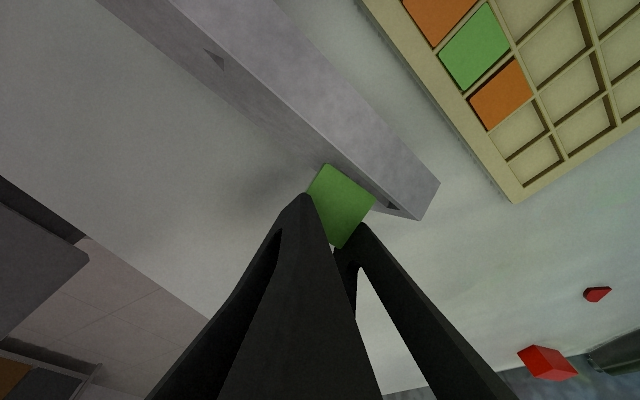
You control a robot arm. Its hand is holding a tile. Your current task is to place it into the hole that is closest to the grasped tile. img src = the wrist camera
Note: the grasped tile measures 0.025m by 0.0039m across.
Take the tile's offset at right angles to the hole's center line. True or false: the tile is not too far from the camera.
True
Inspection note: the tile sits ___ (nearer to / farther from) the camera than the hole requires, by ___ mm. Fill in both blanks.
Nearer to, 4.8 mm
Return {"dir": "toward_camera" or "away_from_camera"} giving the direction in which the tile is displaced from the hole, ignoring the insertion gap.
{"dir": "toward_camera"}
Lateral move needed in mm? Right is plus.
8.3 mm
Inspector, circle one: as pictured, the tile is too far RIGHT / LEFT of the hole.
Left
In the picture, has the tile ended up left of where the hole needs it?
Yes
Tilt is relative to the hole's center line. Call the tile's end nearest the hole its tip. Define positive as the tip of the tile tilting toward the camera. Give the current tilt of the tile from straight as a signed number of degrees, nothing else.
13
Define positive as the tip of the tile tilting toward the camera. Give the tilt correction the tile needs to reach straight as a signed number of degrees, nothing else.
-13
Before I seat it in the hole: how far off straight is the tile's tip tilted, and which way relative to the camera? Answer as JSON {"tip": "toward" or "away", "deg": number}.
{"tip": "toward", "deg": 13}
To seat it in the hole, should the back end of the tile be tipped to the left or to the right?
right
